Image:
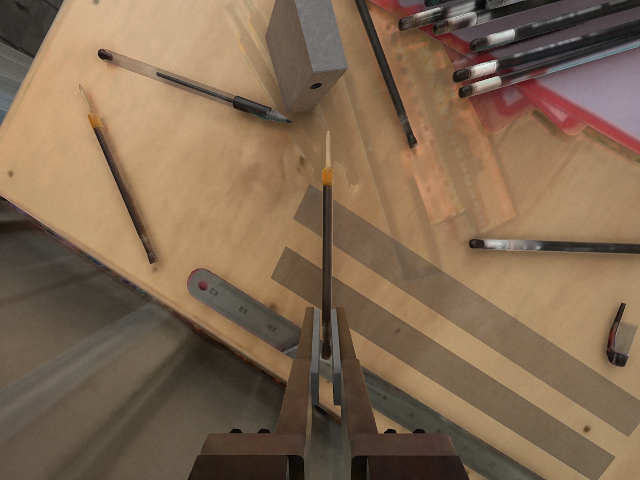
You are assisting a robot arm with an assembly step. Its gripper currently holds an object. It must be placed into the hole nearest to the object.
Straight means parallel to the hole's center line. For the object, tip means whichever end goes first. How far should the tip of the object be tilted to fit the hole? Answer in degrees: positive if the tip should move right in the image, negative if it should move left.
-16°

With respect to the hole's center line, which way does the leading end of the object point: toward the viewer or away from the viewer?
Away

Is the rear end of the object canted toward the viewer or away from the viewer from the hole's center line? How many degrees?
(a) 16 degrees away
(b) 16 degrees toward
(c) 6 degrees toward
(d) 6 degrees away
c

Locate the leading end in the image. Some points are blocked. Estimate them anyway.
(328, 131)

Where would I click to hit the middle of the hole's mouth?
(315, 86)

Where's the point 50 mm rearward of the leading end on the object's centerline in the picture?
(327, 221)

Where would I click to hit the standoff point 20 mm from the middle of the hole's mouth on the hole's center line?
(325, 123)

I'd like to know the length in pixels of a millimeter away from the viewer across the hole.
0.7

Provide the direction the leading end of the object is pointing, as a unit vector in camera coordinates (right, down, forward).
[0.01, -1.00, -0.05]

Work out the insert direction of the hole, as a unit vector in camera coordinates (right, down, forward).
[-0.27, -0.96, -0.12]

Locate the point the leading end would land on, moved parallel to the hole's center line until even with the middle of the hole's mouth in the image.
(316, 85)

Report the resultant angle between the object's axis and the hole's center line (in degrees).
17 degrees
